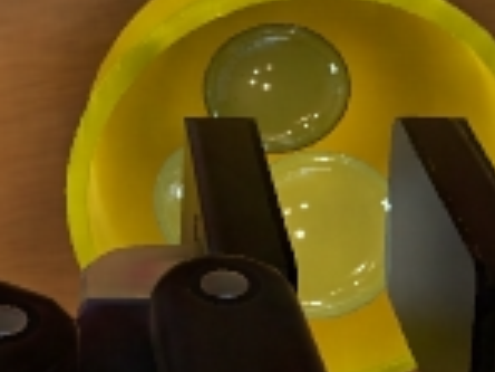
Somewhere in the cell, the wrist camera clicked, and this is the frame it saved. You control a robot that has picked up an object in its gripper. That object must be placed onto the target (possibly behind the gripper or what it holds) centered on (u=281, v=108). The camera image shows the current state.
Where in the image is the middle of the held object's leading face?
[311, 226]
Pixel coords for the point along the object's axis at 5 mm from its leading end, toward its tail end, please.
[319, 245]
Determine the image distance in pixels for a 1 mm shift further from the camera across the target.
6.6
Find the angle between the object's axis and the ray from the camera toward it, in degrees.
26
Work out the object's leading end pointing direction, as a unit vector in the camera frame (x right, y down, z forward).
[0.01, -0.31, 0.95]
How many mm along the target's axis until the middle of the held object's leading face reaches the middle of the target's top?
35.3 mm
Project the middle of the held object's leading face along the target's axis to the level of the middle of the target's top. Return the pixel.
[273, 96]
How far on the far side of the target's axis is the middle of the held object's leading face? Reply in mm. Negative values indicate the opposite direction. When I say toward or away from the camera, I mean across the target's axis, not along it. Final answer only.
-2.0
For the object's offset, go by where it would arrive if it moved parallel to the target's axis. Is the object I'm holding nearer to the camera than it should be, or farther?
It's nearer than it should be.
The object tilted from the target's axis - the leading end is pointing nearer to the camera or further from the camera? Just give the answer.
Further
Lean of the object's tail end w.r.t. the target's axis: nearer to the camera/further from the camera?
Nearer
